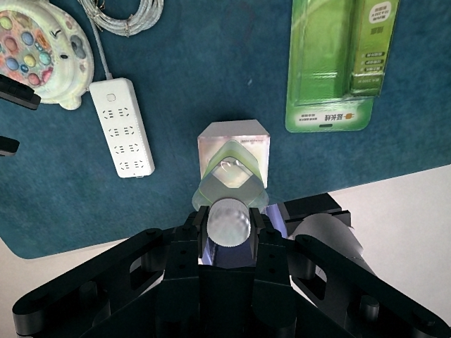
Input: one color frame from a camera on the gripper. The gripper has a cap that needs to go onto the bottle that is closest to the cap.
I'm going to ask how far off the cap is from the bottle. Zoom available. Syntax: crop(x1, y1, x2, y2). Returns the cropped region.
crop(180, 170, 280, 270)
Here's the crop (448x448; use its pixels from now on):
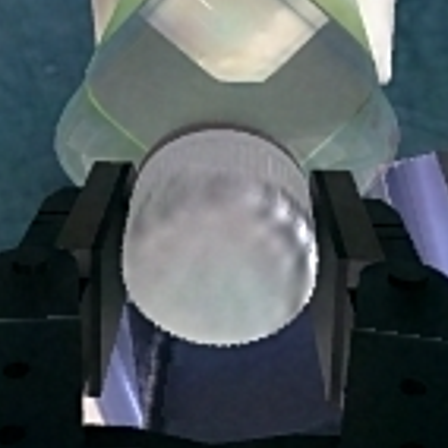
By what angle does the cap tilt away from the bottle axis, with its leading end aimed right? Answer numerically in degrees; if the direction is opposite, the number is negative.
-1
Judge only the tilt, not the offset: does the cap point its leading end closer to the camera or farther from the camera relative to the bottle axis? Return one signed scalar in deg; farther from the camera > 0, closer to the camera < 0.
-2
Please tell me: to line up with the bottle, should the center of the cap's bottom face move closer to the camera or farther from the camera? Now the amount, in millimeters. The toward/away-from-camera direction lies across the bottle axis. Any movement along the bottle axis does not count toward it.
farther, 0.5 mm
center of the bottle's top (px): x=219, y=200
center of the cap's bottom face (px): x=221, y=207
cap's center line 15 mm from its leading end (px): x=218, y=261
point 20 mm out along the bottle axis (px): x=213, y=269
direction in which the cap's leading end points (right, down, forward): [0.04, -0.36, 0.93]
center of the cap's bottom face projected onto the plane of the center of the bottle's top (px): x=221, y=198
